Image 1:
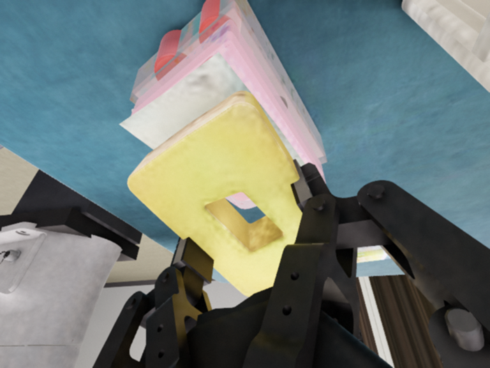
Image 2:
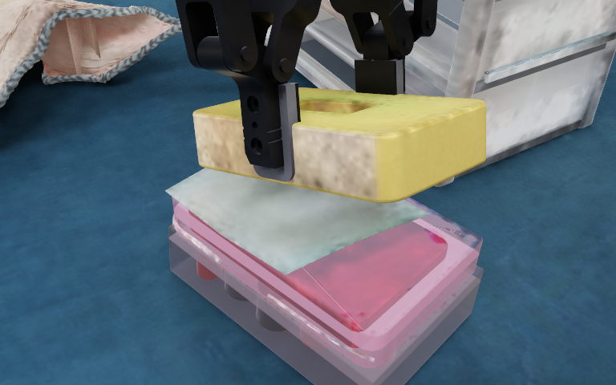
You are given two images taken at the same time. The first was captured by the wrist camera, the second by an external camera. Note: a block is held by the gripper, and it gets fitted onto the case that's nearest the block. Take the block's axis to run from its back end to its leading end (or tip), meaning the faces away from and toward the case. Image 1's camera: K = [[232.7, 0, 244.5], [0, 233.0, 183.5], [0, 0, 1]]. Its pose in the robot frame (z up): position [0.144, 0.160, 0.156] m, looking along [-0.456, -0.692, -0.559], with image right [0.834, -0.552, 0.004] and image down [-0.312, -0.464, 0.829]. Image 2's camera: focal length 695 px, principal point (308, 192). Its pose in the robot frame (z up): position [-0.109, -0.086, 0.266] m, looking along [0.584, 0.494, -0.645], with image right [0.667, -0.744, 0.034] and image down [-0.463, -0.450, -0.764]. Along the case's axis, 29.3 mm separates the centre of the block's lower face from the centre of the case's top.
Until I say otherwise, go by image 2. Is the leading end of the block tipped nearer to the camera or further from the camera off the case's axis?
nearer
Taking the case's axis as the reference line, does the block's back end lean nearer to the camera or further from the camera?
further
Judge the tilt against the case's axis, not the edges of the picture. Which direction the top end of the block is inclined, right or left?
It is inclined to the left.
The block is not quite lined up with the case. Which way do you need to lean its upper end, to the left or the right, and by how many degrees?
To the right, 7°
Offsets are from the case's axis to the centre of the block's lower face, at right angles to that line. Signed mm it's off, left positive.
-6.0 mm
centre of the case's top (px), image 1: (238, 160)
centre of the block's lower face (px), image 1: (247, 199)
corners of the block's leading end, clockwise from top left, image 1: (138, 158), (247, 82), (336, 231), (248, 269)
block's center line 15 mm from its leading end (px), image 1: (248, 215)
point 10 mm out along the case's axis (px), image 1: (238, 172)
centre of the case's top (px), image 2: (318, 213)
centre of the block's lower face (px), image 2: (335, 163)
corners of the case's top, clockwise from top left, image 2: (159, 191), (278, 122), (485, 237), (375, 343)
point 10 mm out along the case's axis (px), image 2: (319, 197)
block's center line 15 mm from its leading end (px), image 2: (333, 129)
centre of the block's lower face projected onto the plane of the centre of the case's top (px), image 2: (331, 214)
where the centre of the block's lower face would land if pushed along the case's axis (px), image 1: (247, 161)
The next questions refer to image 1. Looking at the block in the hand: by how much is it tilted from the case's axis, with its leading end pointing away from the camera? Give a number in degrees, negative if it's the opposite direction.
24
